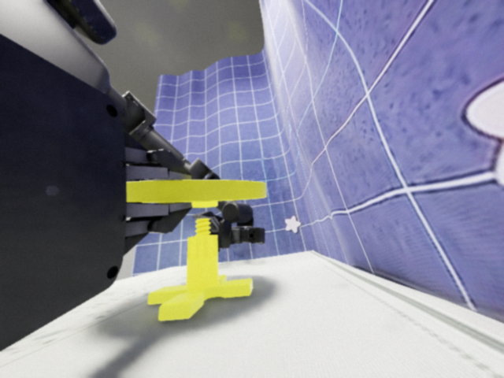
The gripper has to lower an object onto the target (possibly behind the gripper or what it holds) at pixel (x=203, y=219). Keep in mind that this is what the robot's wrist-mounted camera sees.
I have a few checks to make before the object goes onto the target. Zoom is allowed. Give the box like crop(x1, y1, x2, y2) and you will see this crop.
crop(160, 170, 260, 270)
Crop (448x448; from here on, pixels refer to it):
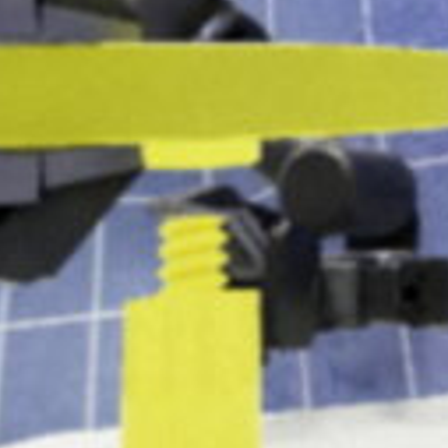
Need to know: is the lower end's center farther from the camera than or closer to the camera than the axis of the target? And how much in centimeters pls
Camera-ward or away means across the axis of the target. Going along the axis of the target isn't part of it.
Unclear from this view: somewhere between 0.60 cm closer and 2.20 cm farther. I'd look again from closer, or from another side.
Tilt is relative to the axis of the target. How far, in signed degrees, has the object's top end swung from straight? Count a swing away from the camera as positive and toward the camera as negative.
-19°
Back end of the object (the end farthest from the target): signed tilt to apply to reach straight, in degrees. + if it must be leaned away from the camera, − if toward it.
19°
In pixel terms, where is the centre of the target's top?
(193, 221)
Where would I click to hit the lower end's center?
(198, 163)
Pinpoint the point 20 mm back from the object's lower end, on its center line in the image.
(197, 105)
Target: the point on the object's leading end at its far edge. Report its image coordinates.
(198, 158)
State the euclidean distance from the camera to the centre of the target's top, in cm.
24.6 cm
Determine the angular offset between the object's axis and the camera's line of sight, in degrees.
85
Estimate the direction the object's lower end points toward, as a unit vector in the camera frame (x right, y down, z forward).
[0.02, 1.00, -0.02]
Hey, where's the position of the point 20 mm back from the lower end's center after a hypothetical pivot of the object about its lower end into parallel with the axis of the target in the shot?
(198, 108)
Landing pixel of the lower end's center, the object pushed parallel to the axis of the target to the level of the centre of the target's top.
(198, 221)
